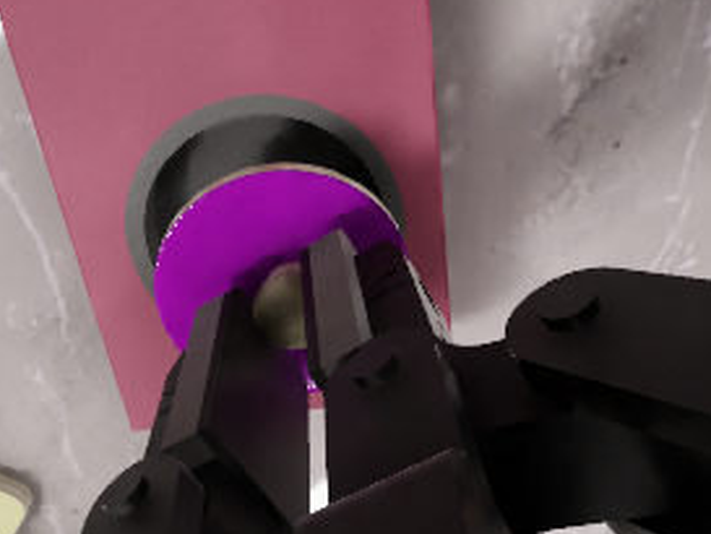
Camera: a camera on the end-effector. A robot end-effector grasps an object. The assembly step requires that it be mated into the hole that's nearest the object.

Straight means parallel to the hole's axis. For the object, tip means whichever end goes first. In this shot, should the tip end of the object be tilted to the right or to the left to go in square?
It should be tilted to the right.

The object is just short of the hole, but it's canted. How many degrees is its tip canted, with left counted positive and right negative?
+3°

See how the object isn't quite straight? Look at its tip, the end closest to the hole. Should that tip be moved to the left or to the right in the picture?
Right

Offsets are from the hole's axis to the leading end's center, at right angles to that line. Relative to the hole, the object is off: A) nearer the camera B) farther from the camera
B

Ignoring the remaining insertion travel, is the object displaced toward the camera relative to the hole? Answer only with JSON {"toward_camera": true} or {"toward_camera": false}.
{"toward_camera": false}

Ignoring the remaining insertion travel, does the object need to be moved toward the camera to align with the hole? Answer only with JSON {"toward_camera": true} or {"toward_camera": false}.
{"toward_camera": true}

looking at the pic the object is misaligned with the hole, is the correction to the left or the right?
to the left

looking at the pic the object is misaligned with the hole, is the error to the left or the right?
to the right

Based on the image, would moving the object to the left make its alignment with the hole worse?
No
